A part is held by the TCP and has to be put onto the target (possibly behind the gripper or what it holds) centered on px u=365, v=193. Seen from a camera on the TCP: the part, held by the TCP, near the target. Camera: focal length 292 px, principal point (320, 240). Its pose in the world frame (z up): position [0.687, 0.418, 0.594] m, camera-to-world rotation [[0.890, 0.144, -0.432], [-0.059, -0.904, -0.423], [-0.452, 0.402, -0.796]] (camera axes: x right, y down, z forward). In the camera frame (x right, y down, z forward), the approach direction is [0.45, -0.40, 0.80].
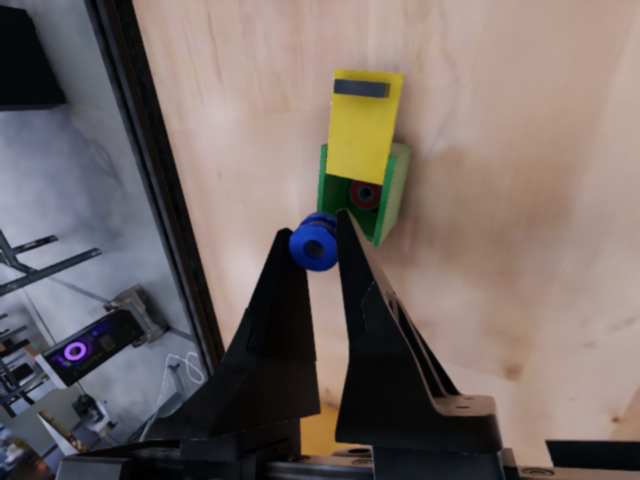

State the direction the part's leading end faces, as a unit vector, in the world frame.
[-0.19, 0.03, -0.98]
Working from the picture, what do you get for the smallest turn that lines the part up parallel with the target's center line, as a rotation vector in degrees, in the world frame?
[-2, -11, 0]
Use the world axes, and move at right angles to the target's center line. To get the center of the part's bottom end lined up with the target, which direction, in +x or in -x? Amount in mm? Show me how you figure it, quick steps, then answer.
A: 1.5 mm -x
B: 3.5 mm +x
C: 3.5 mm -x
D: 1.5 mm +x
Move right ≈ 3.1 mm, along [1.00, -0.07, 0.00]
Move down in the image ≈ -5.4 mm, along [-0.07, -1.00, 0.00]
x: 3.1 × 1.0 + -5.4 × -0.07 = 3.5 mm
=> B
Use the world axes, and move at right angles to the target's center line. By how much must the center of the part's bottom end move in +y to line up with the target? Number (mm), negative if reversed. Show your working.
Move right ≈ 3.1 mm, along [1.00, -0.07, 0.00]
Move down in the image ≈ -5.4 mm, along [-0.07, -1.00, 0.00]
y: 3.1 × -0.07 + -5.4 × -1.0 = 5.2 mm
=> +5.2
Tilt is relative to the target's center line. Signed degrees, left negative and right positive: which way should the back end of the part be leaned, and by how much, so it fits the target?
-11°
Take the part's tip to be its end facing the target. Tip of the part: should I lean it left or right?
Right.
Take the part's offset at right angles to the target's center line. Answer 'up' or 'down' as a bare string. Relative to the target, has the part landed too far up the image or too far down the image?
down
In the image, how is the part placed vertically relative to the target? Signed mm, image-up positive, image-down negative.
-5.4 mm
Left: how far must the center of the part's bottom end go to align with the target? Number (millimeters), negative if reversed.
-3.1
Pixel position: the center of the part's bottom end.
(323, 233)
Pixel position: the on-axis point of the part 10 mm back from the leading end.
(316, 244)
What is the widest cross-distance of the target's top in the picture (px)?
37 px
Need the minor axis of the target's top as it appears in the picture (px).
34 px
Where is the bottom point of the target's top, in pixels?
(364, 210)
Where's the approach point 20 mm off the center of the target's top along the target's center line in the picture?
(351, 205)
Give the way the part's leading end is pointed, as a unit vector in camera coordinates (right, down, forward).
[0.27, -0.45, 0.85]
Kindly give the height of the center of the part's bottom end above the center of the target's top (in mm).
42.9 mm
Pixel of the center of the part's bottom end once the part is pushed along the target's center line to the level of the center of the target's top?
(359, 202)
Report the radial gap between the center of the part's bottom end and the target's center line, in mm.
6.2 mm
